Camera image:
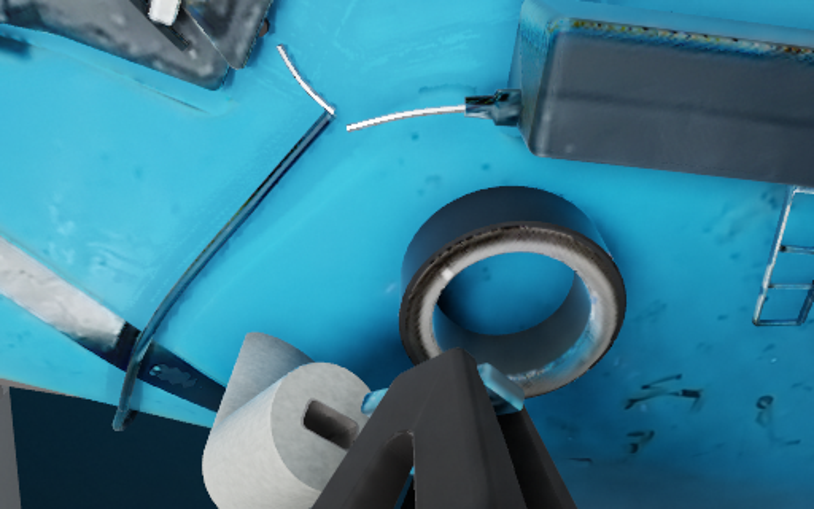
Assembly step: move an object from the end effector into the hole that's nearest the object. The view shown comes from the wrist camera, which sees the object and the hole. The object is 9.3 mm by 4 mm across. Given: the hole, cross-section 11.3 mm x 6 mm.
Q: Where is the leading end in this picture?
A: (379, 414)
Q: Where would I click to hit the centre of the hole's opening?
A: (330, 424)
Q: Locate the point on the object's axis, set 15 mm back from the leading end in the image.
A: (439, 401)
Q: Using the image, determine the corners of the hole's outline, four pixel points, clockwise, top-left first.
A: (311, 397), (358, 424), (350, 452), (301, 425)
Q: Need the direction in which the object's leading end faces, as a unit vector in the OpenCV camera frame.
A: [-0.66, 0.30, 0.68]
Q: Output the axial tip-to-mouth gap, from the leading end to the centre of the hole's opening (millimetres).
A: 15.5
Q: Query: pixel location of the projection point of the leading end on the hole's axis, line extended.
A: (374, 400)
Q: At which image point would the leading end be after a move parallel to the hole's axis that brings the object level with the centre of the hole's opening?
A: (334, 437)
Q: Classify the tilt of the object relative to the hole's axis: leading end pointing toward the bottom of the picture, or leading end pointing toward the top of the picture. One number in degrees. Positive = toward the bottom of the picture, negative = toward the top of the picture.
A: -10
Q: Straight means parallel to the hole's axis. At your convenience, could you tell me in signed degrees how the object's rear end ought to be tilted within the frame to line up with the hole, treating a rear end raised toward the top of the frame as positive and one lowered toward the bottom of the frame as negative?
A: +10°
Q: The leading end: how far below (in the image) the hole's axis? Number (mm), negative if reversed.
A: 2.5
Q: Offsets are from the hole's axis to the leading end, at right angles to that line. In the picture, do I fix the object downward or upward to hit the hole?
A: Fix it upward in the picture.
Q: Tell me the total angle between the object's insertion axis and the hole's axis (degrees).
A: 10
